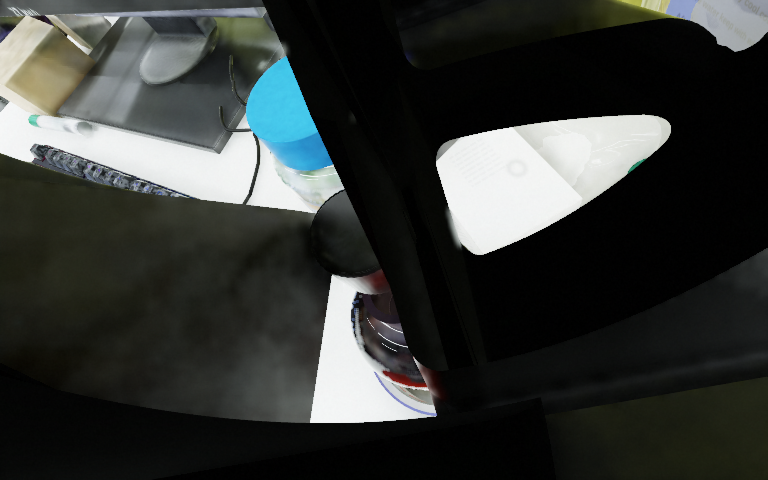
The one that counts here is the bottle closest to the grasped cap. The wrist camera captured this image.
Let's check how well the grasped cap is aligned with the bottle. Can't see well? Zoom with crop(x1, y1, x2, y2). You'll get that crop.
crop(320, 170, 500, 350)
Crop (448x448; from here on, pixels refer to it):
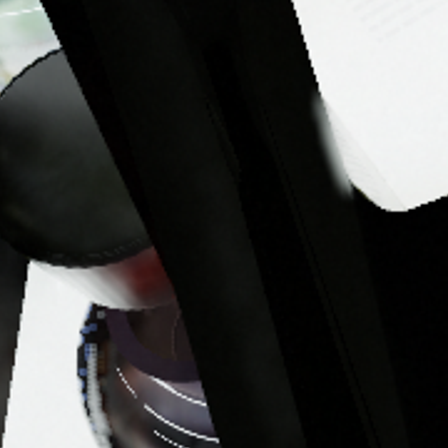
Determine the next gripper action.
Tilt the grasped cap's top 2° left and 3° up in the image, pivoting on its bottom. Move the grasped cap 3.0 mm right and 9.2 mm down in the image. Then guide it straight on.
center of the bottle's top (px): [185, 297]
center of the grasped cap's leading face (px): [140, 204]
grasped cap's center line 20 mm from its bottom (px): [89, 143]
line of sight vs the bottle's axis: 22°
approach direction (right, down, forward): [0.28, 0.39, 0.88]
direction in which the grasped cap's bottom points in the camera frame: [0.24, 0.35, 0.90]
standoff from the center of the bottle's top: 10.4 mm
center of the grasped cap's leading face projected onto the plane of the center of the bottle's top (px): [163, 232]
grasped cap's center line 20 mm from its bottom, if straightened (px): [82, 135]
